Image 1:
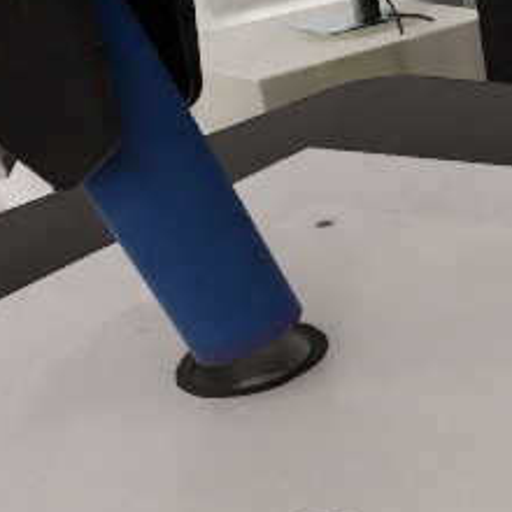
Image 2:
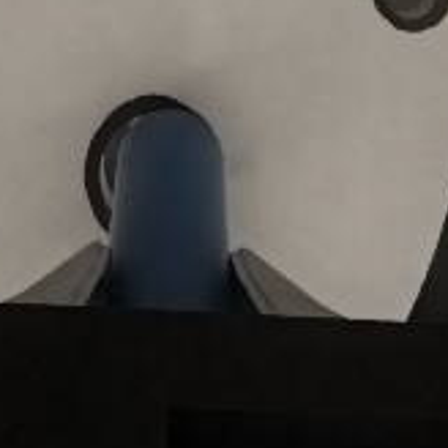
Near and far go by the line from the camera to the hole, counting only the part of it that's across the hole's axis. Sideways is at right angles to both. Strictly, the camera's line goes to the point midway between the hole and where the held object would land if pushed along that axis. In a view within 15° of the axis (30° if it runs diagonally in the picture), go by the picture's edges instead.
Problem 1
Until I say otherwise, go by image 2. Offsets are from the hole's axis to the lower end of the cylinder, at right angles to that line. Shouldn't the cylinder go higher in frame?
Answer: No

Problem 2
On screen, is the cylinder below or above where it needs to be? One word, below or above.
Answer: above

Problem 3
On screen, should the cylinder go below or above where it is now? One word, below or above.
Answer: below

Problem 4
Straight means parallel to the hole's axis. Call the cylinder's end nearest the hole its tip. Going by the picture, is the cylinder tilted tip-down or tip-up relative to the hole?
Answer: tip-up

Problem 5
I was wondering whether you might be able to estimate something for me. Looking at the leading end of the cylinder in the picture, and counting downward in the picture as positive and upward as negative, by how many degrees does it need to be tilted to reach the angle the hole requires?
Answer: +15°

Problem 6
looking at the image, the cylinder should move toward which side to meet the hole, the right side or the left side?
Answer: the left side

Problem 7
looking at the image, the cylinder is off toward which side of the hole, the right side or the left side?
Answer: the right side
